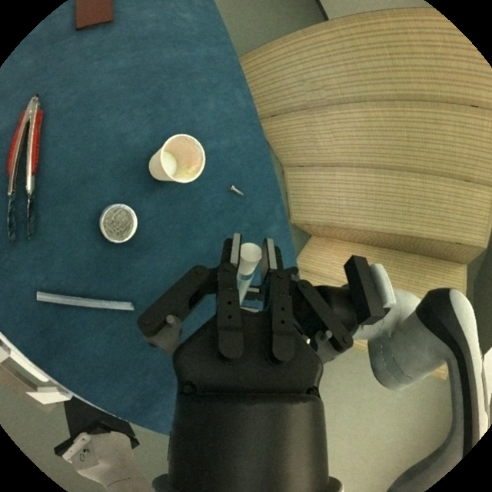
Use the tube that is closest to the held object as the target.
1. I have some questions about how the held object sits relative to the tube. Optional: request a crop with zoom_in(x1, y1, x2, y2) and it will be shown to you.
zoom_in(210, 200, 310, 300)
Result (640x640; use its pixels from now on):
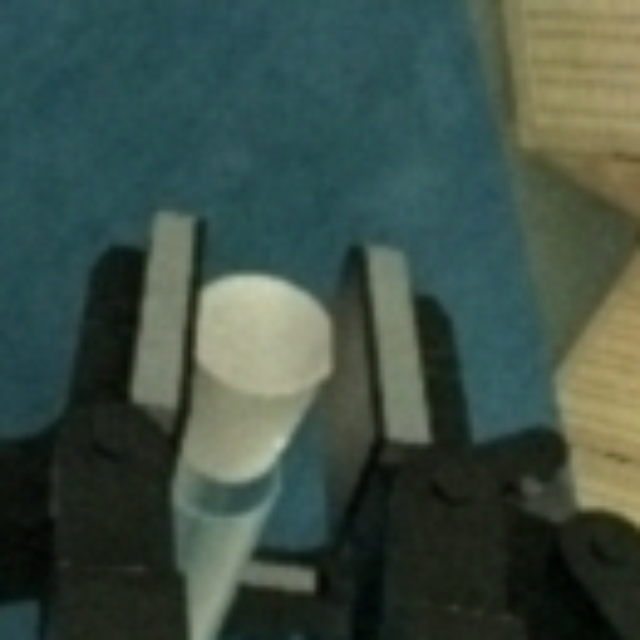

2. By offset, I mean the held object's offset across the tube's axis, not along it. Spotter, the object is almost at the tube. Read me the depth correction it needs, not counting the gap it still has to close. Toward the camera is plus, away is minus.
-6.5 mm

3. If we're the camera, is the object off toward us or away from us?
toward us

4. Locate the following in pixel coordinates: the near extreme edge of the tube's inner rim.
(202, 510)

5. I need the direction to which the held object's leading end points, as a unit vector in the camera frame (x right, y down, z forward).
[-0.18, 0.65, 0.74]

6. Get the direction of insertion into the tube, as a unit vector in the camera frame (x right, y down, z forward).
[-0.21, 0.66, 0.72]

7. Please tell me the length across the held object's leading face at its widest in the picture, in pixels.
103 px

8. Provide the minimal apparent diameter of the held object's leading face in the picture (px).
83 px

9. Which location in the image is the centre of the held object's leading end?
(226, 441)

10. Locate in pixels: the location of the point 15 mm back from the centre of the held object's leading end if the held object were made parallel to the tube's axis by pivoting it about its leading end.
(248, 379)

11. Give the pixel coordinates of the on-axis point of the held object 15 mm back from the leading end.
(246, 381)

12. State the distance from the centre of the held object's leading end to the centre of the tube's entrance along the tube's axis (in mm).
15.1 mm

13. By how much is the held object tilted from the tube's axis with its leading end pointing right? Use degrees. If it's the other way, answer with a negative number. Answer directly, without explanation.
1

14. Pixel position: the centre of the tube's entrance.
(218, 465)

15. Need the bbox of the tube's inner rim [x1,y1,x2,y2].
[160, 419, 274, 513]

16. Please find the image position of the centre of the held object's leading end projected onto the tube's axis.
(237, 409)

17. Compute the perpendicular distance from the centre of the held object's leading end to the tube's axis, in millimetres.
6.5 mm
